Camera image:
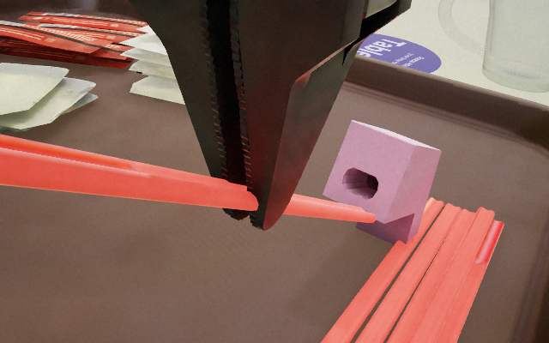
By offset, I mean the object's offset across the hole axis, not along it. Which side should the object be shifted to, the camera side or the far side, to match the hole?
The far side, 1.4 mm.
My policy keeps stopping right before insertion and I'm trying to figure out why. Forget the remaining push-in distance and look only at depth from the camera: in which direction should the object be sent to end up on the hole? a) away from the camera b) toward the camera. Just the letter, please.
a
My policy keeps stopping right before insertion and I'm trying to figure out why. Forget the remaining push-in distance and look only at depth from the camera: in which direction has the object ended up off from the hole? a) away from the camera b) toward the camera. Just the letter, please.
b
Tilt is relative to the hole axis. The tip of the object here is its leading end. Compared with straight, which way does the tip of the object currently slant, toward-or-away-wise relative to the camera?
Away from the camera
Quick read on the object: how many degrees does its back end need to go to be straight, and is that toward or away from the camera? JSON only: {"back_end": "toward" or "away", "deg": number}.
{"back_end": "away", "deg": 3}
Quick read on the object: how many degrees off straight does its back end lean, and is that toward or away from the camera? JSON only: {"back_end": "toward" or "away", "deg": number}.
{"back_end": "toward", "deg": 3}
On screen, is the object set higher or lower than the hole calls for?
lower
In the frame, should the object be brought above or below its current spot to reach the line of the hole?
Above
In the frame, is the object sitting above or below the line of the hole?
Below
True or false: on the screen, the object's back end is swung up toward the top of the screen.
True
